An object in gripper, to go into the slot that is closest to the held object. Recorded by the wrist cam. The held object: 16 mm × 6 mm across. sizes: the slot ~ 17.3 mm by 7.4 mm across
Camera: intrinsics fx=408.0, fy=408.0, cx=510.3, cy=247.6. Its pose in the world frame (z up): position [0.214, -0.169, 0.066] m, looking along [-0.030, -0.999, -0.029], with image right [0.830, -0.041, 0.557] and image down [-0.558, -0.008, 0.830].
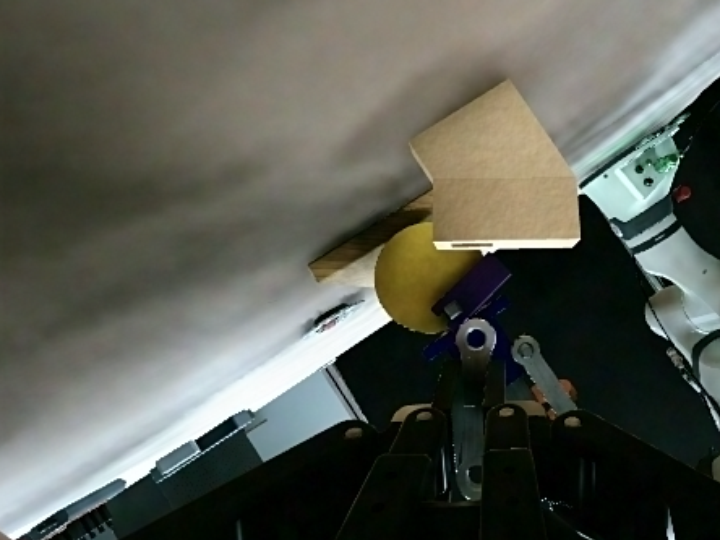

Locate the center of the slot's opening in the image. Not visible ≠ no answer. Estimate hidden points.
(471, 245)

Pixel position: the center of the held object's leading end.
(476, 318)

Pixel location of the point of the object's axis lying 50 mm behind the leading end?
(477, 449)

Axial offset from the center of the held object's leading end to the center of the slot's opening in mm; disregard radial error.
30 mm

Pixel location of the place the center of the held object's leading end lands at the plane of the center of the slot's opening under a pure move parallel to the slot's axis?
(475, 247)

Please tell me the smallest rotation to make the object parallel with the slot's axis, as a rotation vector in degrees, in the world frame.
[-2, 0, -1]

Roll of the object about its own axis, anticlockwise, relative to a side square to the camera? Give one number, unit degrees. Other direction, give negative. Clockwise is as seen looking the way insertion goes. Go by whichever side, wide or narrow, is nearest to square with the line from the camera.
5

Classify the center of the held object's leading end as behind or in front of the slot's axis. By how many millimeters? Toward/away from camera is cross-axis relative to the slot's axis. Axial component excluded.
Can't tell exactly from this view: somewhere between 4 mm in front and 8 mm behind. A closer look or another angle would help.

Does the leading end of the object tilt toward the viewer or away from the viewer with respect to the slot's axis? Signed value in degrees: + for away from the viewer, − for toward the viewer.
-2

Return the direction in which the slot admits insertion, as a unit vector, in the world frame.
[0.51, -0.22, -0.83]

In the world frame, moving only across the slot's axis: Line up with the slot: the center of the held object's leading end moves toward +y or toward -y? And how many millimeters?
Can't tell exactly from this view: probably between 6 mm -y and 5 mm +y. A closer look or another angle would help.
